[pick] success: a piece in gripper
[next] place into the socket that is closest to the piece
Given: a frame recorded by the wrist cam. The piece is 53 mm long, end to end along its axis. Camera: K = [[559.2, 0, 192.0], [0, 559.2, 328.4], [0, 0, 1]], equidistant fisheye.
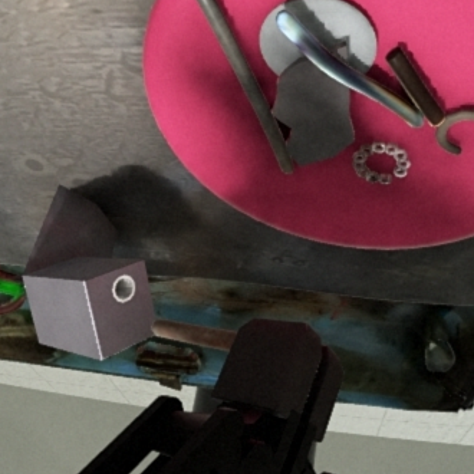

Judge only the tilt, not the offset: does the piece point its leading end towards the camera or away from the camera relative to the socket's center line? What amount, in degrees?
0°
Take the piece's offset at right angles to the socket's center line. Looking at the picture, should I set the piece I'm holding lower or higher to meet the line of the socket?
higher
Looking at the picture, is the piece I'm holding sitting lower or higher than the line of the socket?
lower
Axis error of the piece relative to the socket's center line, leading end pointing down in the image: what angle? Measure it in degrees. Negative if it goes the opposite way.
0
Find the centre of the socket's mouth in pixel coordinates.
(124, 288)
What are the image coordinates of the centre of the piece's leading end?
(154, 326)
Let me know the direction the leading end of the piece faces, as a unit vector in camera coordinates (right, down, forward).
[-0.70, -0.12, 0.70]
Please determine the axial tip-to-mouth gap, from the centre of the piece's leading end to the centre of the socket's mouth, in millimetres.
17 mm
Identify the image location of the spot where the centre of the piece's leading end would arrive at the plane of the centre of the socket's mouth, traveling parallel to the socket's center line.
(117, 319)
